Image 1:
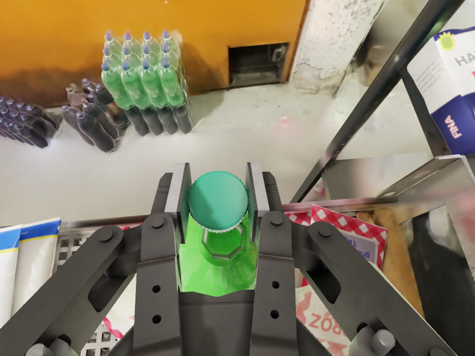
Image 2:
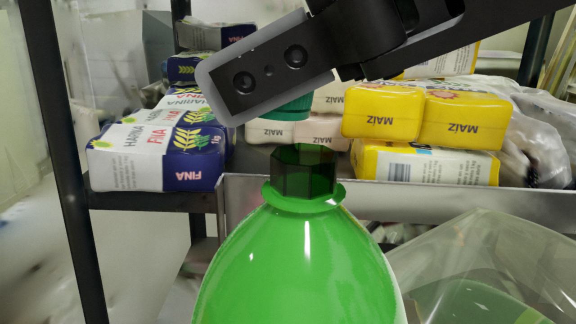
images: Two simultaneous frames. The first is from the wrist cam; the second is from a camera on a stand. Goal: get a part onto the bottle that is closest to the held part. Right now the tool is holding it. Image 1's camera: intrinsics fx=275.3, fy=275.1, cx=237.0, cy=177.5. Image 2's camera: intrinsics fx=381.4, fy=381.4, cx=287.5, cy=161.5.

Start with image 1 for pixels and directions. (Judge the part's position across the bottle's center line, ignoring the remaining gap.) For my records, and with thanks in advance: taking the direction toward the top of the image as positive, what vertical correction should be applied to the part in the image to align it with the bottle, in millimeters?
-14.2 mm
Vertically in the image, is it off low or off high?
High
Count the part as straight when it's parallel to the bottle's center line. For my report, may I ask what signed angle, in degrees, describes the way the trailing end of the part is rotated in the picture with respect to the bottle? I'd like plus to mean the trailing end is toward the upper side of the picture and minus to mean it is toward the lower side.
-9°
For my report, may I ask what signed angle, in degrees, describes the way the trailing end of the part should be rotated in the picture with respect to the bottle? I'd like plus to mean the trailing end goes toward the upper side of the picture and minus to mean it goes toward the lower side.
+9°
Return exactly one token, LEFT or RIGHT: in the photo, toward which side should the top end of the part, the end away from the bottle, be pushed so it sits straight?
LEFT
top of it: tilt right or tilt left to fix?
left
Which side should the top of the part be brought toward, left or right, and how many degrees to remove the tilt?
Left, 2°
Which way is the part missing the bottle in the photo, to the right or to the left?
It's missing it to the left.
